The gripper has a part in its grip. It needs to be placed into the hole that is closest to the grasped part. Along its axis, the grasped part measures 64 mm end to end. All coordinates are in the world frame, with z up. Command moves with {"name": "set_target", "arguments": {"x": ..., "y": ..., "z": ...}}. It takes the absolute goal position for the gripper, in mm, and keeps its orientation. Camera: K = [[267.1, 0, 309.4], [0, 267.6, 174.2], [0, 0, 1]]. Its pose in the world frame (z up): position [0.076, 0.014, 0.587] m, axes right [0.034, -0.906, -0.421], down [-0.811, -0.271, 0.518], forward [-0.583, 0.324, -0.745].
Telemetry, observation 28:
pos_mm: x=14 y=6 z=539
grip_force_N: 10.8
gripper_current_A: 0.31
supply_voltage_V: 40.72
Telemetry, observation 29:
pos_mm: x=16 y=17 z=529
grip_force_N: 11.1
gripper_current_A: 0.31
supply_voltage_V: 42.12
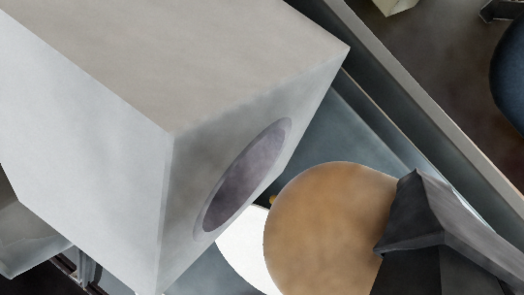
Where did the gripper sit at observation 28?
x=14 y=6 z=539
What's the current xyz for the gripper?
x=16 y=17 z=529
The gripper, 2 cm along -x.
{"name": "set_target", "arguments": {"x": -4, "y": 17, "z": 529}}
